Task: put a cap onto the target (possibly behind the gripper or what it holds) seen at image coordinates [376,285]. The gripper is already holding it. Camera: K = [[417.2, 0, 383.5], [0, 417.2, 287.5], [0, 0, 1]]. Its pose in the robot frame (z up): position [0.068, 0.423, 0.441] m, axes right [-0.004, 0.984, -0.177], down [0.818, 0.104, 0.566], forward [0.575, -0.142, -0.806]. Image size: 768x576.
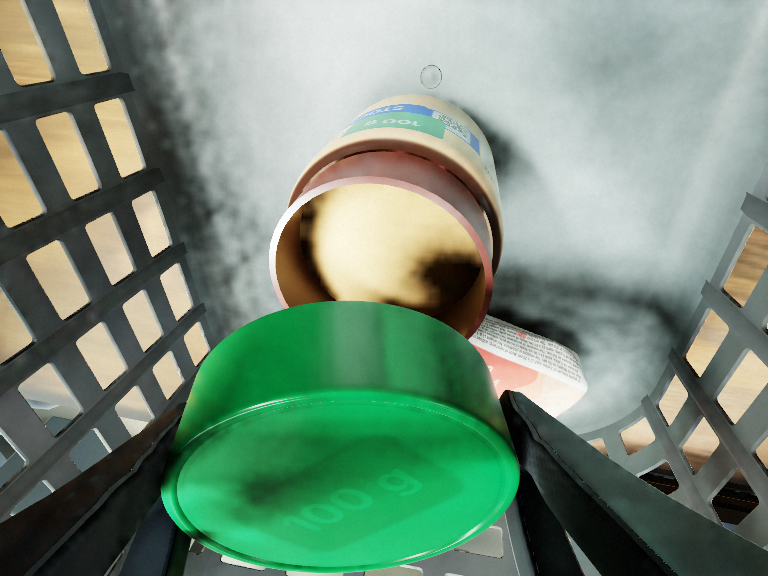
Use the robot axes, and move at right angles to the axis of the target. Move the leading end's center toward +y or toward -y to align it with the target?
+y
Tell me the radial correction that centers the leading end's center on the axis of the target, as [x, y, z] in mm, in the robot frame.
[-16.3, 1.3, 0.0]
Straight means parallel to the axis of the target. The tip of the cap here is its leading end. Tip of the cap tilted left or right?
Left
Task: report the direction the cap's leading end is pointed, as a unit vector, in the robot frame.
[-0.03, -0.24, -0.97]
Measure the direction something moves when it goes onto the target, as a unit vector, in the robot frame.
[0.00, 0.00, -1.00]
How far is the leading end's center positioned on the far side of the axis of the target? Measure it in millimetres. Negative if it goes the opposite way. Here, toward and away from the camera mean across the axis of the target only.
16.1
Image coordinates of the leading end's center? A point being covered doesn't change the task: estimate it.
(347, 414)
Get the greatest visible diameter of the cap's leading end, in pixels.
300 px
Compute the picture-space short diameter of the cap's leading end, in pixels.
189 px
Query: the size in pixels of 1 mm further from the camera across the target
3.1
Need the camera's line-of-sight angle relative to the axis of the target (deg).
36°
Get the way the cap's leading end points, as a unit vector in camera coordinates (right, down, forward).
[-0.07, -0.60, 0.80]
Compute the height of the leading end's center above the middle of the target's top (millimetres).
29.0 mm
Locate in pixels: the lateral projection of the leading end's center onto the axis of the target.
(349, 364)
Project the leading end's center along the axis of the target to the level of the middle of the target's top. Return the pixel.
(372, 332)
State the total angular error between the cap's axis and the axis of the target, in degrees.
14°
